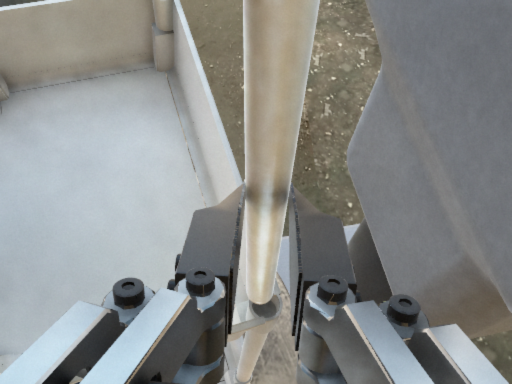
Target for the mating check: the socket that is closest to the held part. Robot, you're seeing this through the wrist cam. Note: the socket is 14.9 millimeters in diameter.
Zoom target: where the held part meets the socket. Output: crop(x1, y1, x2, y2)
crop(220, 250, 320, 350)
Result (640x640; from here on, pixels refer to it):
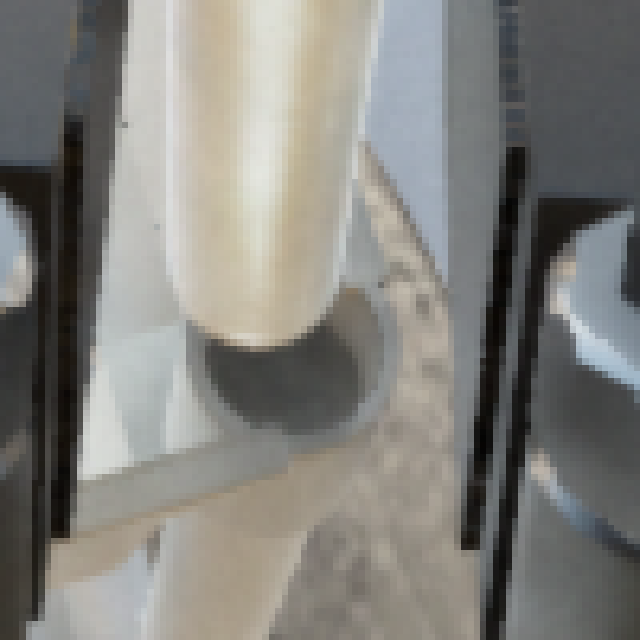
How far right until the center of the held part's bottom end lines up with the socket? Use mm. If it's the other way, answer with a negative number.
5
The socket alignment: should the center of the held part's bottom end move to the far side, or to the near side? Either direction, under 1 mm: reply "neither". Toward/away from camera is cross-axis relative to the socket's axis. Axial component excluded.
near side
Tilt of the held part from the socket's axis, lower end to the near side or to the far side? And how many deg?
far side, 2°
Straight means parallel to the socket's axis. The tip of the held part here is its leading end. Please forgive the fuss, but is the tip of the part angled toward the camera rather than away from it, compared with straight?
No
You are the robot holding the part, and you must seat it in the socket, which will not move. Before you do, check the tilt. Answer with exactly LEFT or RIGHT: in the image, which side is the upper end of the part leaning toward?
LEFT
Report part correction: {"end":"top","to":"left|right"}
{"end":"top","to":"right"}
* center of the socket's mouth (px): (292, 345)
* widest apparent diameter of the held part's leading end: 171 px
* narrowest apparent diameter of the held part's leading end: 167 px
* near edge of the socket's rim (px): (268, 431)
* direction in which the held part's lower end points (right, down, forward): [-0.01, 0.47, 0.88]
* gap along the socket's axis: 3 mm
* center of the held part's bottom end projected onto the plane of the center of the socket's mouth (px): (252, 276)
